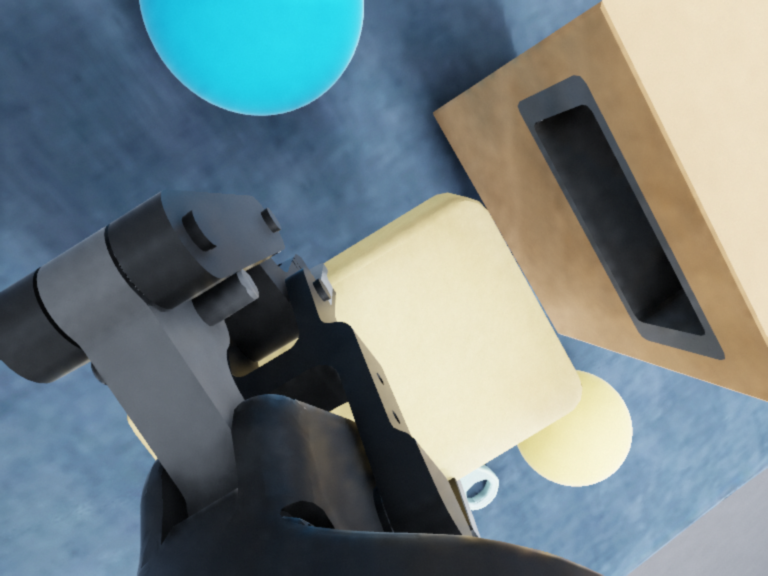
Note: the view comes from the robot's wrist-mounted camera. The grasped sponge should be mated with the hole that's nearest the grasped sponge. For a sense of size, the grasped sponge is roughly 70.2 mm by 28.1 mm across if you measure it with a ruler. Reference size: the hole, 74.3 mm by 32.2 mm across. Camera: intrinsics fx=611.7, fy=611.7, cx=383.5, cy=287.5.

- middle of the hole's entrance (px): (615,225)
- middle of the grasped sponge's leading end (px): (521,288)
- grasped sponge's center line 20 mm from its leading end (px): (463,324)
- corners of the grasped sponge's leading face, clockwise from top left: (459,192), (482,197), (589,391), (552,360)
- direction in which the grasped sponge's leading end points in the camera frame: [0.85, -0.52, -0.02]
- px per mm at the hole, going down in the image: 3.4
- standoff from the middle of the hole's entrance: 33.8 mm
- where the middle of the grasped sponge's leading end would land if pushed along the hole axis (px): (611,226)
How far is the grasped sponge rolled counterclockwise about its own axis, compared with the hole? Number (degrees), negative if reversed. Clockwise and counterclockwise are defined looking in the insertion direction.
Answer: -2
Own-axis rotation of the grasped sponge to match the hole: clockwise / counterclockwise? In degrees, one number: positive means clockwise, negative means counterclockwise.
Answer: -2
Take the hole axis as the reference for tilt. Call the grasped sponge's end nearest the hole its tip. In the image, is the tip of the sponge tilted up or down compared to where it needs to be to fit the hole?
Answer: down
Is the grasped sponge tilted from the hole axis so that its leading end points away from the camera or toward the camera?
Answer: toward
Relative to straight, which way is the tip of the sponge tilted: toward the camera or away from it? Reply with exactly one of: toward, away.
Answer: toward
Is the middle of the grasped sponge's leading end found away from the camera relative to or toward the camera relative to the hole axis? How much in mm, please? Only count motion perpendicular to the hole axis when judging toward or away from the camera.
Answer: 2.4 mm away
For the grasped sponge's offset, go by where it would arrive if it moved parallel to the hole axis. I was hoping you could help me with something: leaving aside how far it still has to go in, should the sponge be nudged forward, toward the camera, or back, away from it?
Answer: forward
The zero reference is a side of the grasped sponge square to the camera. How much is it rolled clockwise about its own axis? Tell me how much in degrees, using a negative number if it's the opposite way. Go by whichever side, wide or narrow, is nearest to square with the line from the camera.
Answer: 20
